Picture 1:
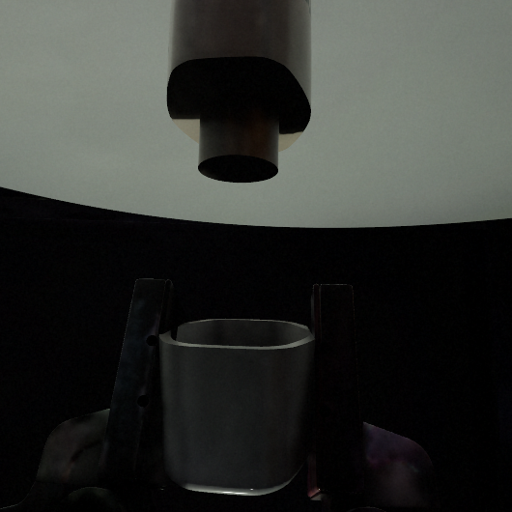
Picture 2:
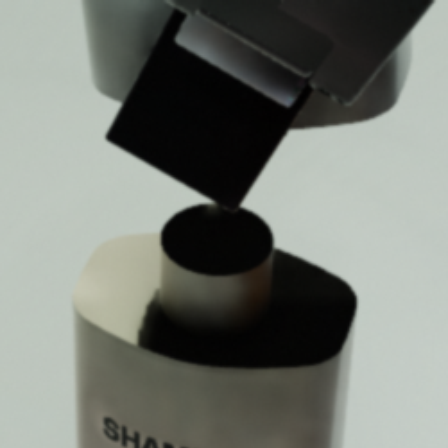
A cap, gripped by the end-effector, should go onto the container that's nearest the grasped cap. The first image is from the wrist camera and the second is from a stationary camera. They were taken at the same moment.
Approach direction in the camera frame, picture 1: [0.03, -0.99, 0.10]
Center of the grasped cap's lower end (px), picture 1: x=240, y=329
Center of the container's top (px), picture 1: x=238, y=170
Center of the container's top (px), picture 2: x=217, y=238
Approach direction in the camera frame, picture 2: [-0.02, 0.72, 0.69]

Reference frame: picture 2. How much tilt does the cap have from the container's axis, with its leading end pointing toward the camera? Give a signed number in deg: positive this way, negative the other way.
1

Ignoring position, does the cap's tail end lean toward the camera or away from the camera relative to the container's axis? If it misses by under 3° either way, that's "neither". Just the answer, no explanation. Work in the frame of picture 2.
neither

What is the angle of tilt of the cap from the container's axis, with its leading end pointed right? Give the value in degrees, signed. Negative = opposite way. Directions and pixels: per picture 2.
5

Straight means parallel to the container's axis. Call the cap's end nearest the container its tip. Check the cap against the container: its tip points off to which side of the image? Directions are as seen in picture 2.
Right
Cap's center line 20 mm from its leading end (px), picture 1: x=239, y=427
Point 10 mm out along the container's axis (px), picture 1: x=236, y=214
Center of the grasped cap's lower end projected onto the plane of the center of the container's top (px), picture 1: x=245, y=163
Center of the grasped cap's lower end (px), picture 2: x=250, y=66

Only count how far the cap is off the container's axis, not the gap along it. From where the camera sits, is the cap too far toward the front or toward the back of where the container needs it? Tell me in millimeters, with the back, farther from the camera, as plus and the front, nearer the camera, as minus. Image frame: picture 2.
-3 mm
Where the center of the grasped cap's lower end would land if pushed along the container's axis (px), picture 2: x=242, y=252
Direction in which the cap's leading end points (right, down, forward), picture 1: [0.01, -1.00, 0.00]
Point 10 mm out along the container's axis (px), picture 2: x=218, y=189

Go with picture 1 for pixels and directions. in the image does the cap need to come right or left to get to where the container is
left

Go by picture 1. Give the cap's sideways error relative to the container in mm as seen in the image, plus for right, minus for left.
+2 mm

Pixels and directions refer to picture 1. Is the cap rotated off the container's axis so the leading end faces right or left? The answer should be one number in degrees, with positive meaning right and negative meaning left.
-1

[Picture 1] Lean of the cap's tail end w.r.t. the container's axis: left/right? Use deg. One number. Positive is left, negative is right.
-1
